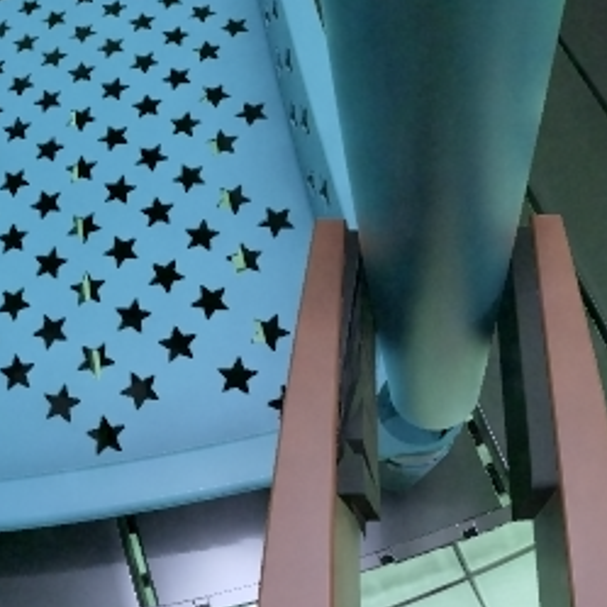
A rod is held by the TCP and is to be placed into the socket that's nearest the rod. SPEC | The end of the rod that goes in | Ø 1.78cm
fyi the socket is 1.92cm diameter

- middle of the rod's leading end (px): (434, 390)
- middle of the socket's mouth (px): (417, 405)
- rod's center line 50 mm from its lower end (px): (436, 267)
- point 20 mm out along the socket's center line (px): (427, 378)
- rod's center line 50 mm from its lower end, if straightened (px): (481, 272)
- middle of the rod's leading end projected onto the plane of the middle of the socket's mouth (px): (418, 428)
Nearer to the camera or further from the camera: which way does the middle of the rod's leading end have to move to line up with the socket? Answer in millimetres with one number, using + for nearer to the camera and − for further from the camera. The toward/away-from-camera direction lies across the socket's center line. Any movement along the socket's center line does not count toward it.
-5
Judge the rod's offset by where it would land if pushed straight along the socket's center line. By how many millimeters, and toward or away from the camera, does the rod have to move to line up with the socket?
5 mm away from the camera.
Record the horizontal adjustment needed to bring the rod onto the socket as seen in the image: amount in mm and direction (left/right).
2 mm left
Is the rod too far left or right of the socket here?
right
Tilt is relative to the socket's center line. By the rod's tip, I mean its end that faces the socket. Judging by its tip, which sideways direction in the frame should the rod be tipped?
Left
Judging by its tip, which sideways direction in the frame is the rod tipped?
Right
